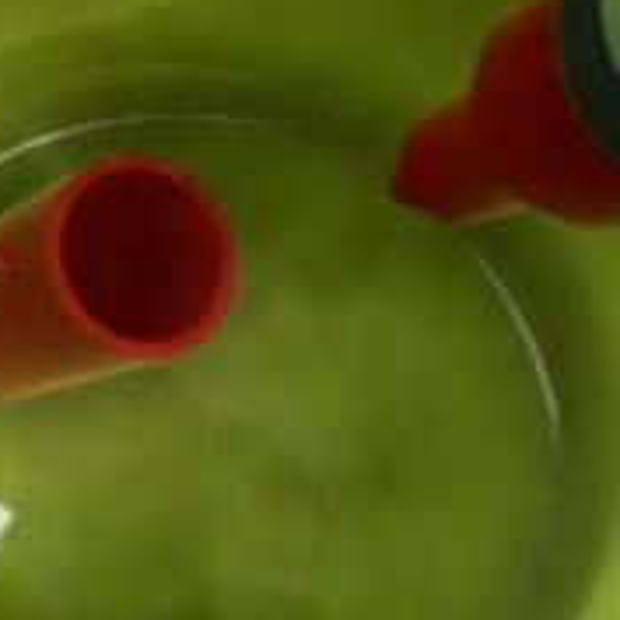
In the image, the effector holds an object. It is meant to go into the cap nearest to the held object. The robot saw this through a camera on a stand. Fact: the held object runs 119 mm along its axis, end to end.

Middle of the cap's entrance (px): [143, 254]
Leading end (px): [395, 193]
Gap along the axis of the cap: 30.0 mm
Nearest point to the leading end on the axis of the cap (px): [363, 161]
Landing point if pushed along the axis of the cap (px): [168, 279]
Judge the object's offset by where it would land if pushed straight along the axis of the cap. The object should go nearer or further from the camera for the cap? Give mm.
Nearer, 1.3 mm.
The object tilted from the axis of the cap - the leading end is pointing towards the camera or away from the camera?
Away
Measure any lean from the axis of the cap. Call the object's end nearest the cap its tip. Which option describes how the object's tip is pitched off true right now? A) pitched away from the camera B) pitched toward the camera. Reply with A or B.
A
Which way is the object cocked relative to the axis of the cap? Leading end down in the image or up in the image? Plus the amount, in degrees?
Down, 2 degrees
